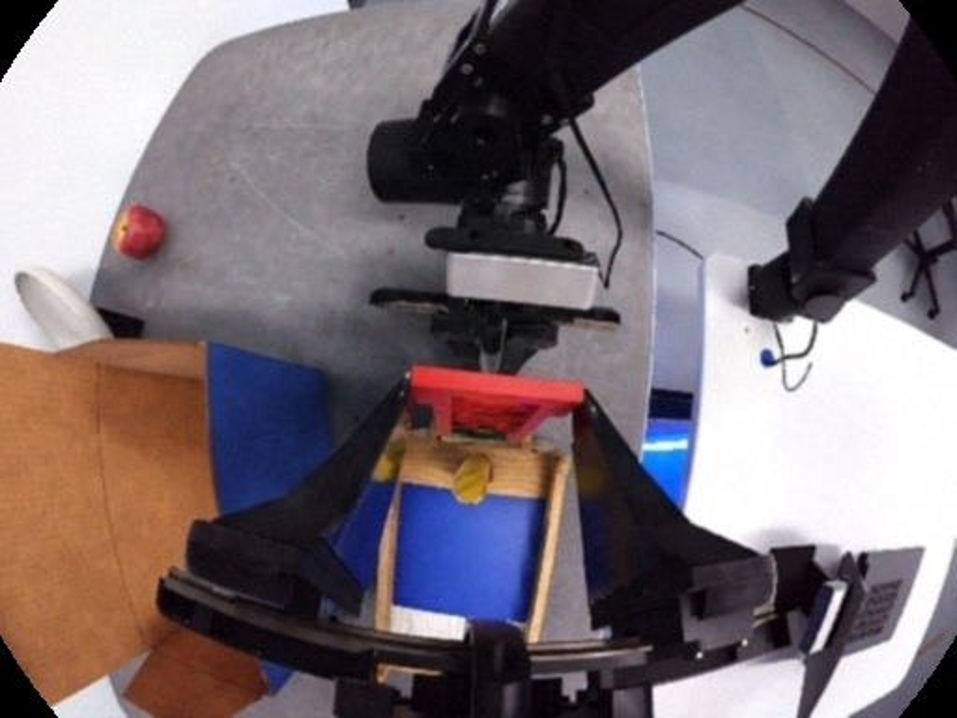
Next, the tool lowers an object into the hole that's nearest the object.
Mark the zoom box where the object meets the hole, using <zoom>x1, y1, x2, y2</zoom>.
<zoom>360, 330, 590, 560</zoom>
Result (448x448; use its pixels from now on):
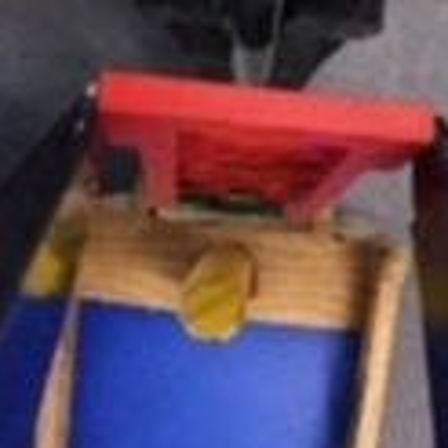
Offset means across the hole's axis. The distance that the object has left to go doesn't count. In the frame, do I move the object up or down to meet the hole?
down
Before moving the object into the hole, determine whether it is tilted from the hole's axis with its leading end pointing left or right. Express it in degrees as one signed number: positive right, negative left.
-7
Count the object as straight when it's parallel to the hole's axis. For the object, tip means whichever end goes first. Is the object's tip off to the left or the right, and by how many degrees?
The left, 7°
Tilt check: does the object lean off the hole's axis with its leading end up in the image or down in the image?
Down
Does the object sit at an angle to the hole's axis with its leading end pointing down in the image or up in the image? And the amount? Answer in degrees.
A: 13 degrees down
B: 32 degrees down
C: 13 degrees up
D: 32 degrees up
A
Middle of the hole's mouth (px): (231, 211)
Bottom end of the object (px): (229, 207)
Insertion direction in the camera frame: [0.05, 0.13, 0.99]
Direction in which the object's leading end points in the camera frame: [-0.07, 0.36, 0.93]
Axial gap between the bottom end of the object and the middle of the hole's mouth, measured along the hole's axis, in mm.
Hard to tell when looking along the axis: probably 0 to 12 mm. A side view would help.
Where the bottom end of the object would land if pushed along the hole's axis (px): (230, 205)
